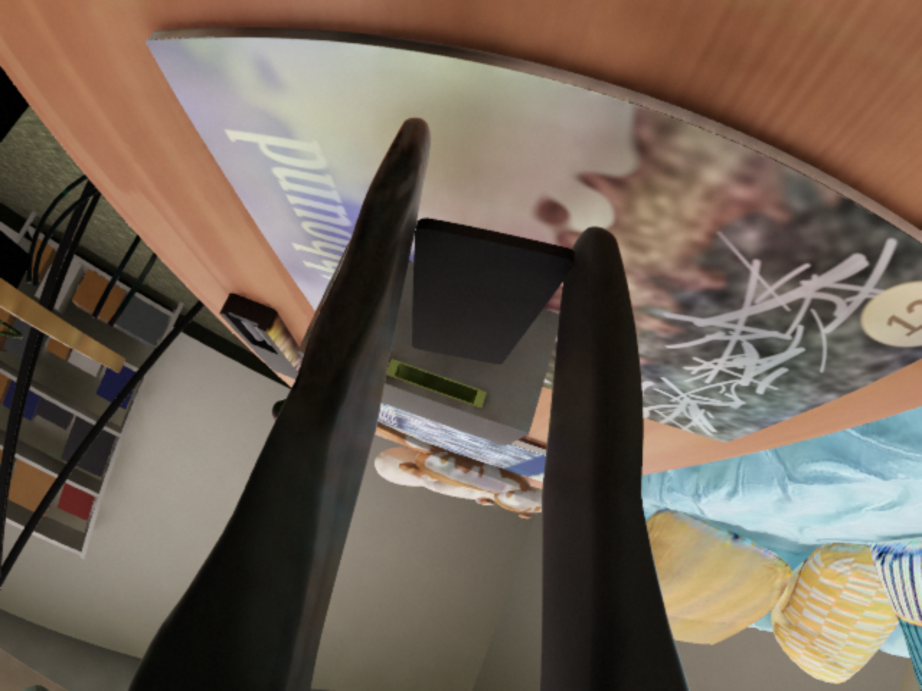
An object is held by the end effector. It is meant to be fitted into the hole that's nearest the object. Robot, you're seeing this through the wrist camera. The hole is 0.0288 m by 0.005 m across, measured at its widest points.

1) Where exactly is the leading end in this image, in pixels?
(457, 353)
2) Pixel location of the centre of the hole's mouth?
(436, 383)
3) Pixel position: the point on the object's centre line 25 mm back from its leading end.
(467, 325)
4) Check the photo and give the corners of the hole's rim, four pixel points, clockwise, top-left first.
(399, 362), (477, 390), (473, 403), (394, 375)
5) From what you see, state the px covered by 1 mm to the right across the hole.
2.9
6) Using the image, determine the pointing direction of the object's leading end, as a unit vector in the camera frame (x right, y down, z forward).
[-0.10, 0.28, 0.95]
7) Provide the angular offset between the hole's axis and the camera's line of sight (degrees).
14°
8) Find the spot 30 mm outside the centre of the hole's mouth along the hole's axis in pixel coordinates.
(443, 359)
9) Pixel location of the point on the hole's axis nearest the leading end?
(443, 358)
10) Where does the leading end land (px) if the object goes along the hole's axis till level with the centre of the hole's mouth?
(448, 379)
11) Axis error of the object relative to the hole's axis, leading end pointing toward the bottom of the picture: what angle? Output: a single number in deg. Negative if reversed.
-1
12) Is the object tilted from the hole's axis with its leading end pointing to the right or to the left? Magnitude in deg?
Right, 1°
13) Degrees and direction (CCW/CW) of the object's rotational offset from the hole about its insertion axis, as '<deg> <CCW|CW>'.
9 CCW
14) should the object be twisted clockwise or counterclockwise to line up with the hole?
clockwise
